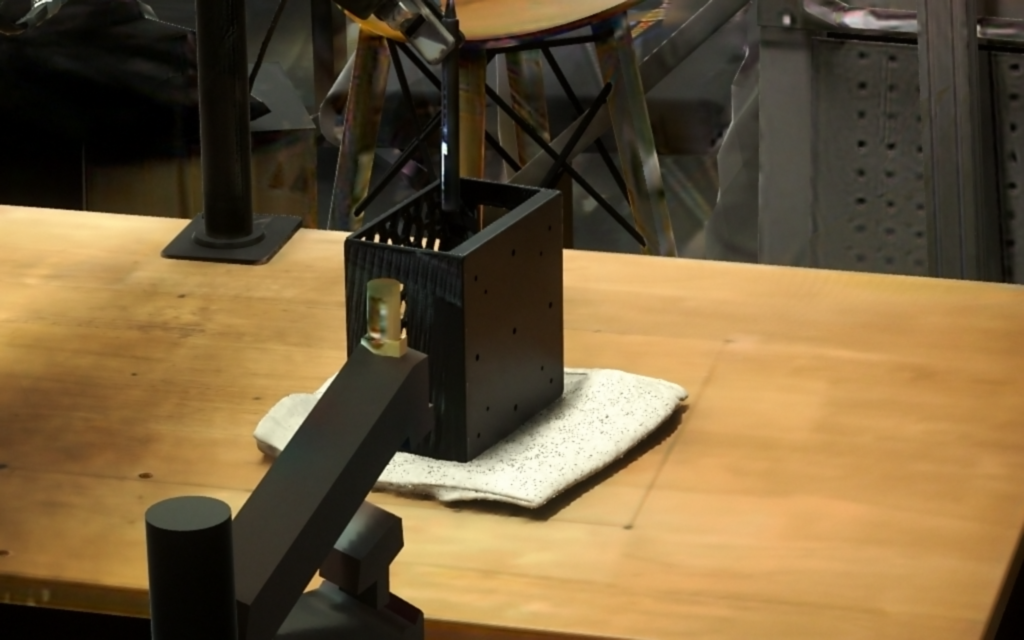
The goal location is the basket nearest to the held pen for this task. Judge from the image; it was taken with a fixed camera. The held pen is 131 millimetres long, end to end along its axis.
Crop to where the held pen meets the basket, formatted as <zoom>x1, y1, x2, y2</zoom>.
<zoom>290, 0, 670, 380</zoom>
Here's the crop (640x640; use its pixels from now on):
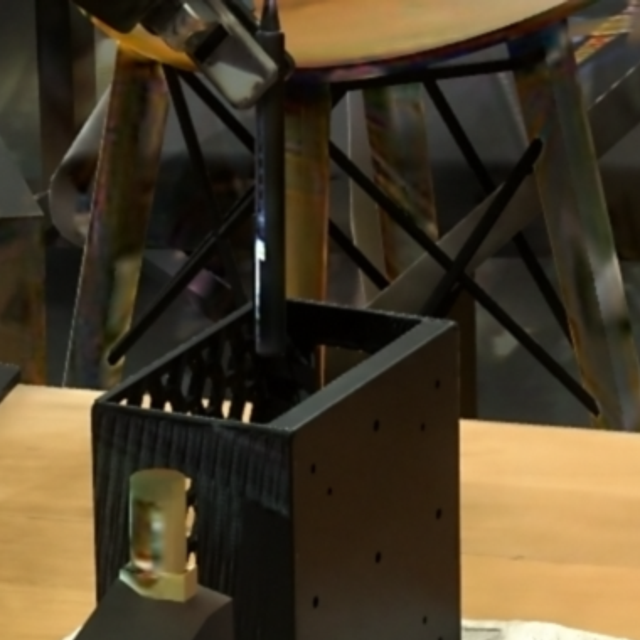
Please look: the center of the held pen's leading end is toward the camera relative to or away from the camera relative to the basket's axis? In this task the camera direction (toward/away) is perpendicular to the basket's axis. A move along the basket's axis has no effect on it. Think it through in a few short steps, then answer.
Leading end at (271, 354), basket at (267, 360)
Gap along the axis ≈ 1.1 mm
Pushed straight in, it lands at (271, 357)
Its miss has a component of 2.7 px away from the camera
Scale that way ≈ 0.92 px/mm
Offset = 2.7 / 0.92 = 2.9 mm
So: Away
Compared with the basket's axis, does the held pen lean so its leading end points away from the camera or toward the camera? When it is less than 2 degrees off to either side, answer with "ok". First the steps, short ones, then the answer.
Leading end at (271, 354)
50 mm back along its center line: (270, 215)
If it were straight, that would be at (268, 220)
The difference has a component of 6.9 px away from the camera
At about 0.86 px/mm, that's 6.9 / 0.86 = 8.0 mm
Its top leans asin(8.0 / 50) = 9° that way, so its leading end points toward the camera
So: Toward
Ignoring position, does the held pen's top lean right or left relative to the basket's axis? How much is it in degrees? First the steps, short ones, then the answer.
Leading end at (271, 354)
50 mm back along its center line: (270, 215)
If it were straight, that would be at (268, 220)
The difference has a component of 2.5 px right
At about 2.84 px/mm, that's 2.5 / 2.84 = 0.9 mm
Its top leans asin(0.9 / 50) = 1° that way, so its leading end points left
So: 1 degree right
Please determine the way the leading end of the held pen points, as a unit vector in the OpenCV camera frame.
[0.00, 0.98, 0.20]
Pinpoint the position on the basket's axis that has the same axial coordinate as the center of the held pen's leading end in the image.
(267, 357)
